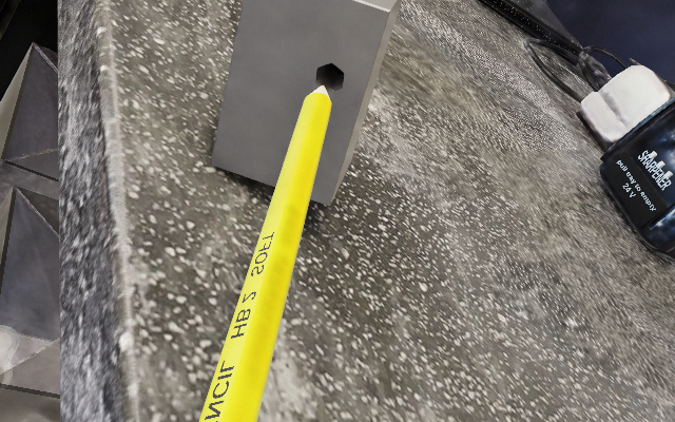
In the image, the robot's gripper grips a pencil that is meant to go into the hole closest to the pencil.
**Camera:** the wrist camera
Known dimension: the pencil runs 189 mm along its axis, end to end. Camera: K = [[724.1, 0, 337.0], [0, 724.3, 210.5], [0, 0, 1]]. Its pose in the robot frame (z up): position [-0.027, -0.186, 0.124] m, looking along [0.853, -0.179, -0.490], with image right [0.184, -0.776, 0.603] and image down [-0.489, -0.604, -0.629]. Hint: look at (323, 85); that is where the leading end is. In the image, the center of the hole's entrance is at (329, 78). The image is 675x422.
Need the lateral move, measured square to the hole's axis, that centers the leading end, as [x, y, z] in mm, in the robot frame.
[0.0, -0.5, -1.7]

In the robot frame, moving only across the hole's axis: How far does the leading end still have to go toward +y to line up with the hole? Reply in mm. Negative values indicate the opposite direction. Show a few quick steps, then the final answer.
Move to the right ≈ -0.7 mm, along [-0.03, -0.79, 0.62]
Move toward the bottom of the picture ≈ 1.6 mm, along [-0.02, -0.62, -0.79]
y: -0.7 × -0.79 + 1.6 × -0.62 = -0.4 mm
=> -0.4

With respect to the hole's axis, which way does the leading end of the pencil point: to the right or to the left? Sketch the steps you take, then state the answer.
Leading end at (323, 85)
50 mm back along its center line: (298, 173)
If it were straight, that would be at (268, 163)
The difference has a component of 29.6 px to the right
At about 4.74 px/mm, that's 29.6 / 4.74 = 6.2 mm
Its rear end leans asin(6.2 / 50) = 7° that way, so its leading end points to the left
=> left

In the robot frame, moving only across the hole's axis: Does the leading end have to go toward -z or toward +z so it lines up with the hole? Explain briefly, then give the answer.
Move to the right ≈ -0.7 mm, along [-0.03, -0.79, 0.62]
Move toward the bottom of the picture ≈ 1.6 mm, along [-0.02, -0.62, -0.79]
z: -0.7 × 0.62 + 1.6 × -0.79 = -1.7 mm
=> -z

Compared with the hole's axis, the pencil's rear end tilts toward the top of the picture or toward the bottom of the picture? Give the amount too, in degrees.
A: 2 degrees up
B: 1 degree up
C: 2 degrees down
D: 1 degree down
C

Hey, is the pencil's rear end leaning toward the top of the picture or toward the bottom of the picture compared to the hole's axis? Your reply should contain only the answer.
down

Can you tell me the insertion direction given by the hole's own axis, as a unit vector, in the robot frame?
[1.00, -0.03, 0.00]

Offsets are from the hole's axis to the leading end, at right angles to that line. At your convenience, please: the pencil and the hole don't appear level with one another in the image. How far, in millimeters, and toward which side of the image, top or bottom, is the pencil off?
Toward the top, 1.6 mm

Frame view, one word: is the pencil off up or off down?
up

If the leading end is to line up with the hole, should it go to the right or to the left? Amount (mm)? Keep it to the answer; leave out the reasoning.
0.7 mm left
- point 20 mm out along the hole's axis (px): (312, 102)
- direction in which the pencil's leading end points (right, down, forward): [0.08, -0.51, 0.86]
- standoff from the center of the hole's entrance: 10.8 mm
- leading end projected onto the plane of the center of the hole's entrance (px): (332, 72)
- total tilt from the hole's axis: 8 degrees
